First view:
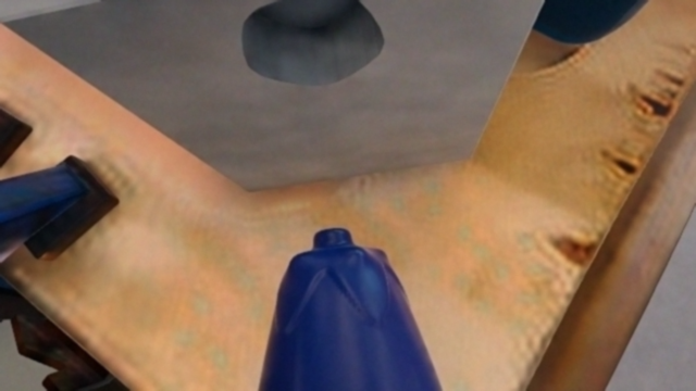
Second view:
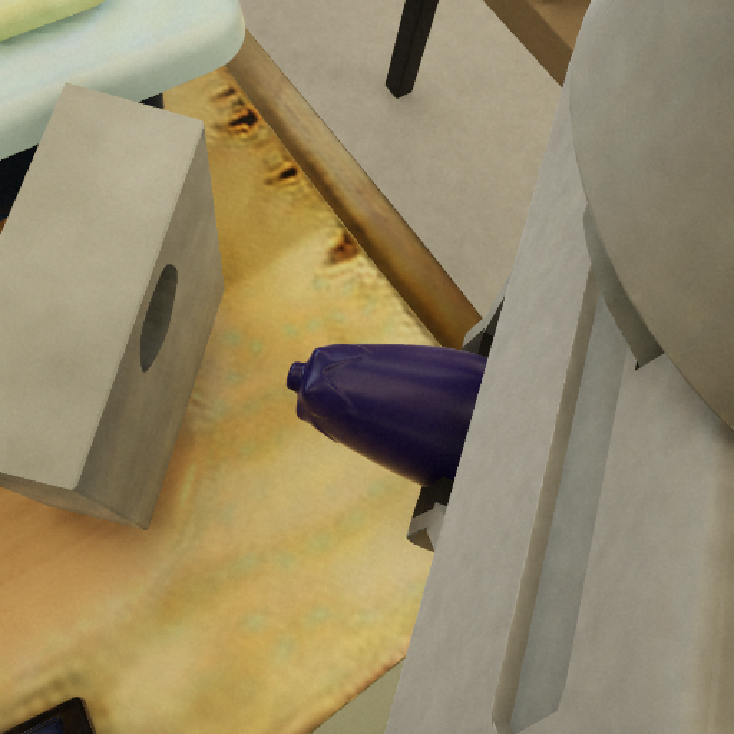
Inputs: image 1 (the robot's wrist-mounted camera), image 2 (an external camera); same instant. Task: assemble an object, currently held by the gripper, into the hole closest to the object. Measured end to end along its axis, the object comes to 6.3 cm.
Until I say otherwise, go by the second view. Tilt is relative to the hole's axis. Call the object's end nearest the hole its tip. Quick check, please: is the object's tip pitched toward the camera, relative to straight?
Yes

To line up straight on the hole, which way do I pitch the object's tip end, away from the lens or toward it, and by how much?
Away from the lens, 2.5°
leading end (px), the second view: (287,373)

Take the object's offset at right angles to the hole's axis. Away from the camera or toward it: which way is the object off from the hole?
away

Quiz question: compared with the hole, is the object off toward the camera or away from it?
Away from it
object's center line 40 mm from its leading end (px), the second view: (441,417)
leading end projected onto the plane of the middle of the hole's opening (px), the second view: (162,340)
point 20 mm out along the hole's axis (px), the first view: (323,148)
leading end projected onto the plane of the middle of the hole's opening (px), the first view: (316,82)
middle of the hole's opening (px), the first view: (312,47)
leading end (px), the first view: (331,228)
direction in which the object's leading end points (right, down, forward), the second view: [-0.96, -0.27, -0.10]
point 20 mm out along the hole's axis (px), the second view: (243,339)
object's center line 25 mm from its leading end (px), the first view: (346,369)

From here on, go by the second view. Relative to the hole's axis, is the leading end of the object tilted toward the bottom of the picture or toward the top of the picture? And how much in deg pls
up, 1.1 deg
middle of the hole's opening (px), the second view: (159,317)

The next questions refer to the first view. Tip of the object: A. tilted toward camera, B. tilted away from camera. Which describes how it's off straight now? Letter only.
A

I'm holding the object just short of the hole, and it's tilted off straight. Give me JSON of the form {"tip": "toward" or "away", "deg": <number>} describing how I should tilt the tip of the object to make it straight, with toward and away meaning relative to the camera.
{"tip": "away", "deg": 2.7}
